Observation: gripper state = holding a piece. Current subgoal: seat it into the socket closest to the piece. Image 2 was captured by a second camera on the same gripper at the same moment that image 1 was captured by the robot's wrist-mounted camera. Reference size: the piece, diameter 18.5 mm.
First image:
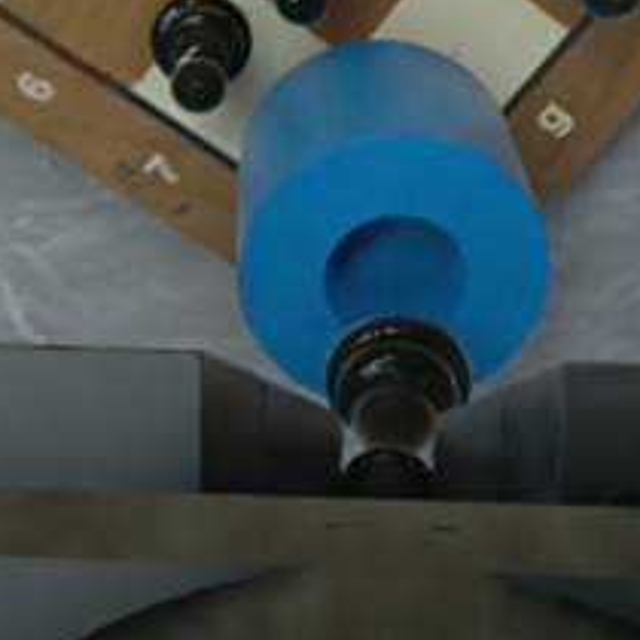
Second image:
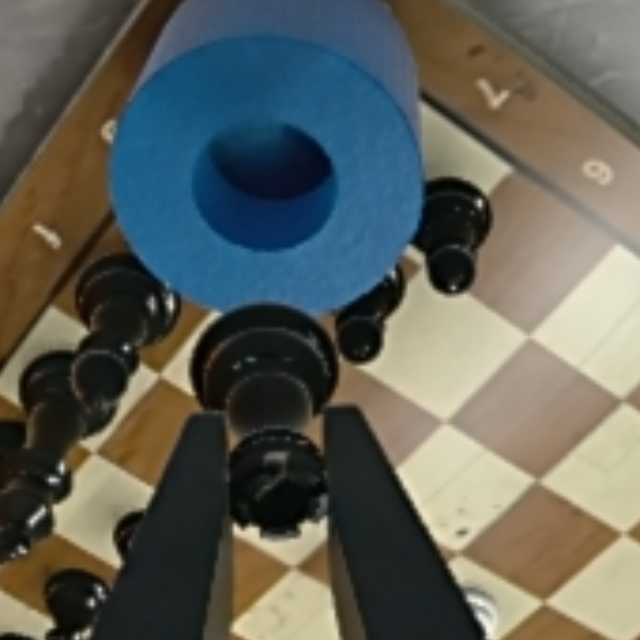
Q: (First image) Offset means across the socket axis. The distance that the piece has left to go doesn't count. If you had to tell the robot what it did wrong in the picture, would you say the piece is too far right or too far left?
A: I'd say it's too far left.
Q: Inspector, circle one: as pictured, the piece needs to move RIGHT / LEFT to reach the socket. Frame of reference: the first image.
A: Right
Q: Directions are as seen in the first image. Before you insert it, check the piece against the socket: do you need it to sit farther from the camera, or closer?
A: Farther
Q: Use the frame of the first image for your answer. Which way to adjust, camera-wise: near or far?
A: Far.
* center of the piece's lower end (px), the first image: [399, 372]
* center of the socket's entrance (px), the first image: [395, 279]
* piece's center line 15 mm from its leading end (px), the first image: [391, 446]
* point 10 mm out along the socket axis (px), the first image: [401, 314]
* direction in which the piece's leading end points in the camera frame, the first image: [0.07, -0.49, 0.87]
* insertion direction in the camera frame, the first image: [-0.07, -0.45, 0.89]
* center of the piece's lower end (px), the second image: [263, 363]
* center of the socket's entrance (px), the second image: [264, 187]
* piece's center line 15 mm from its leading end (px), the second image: [271, 431]
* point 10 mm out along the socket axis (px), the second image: [257, 219]
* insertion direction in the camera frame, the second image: [0.08, -0.40, 0.92]
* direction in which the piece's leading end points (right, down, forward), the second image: [-0.06, -0.35, 0.93]
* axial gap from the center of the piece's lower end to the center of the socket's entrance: 35.6 mm
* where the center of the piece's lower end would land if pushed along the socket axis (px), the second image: [285, 228]
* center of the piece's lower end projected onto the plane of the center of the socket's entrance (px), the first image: [377, 239]
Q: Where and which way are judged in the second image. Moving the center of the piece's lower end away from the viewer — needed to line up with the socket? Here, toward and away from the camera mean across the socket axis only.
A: no
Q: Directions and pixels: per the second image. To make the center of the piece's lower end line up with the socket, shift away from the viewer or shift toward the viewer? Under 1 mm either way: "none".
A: toward
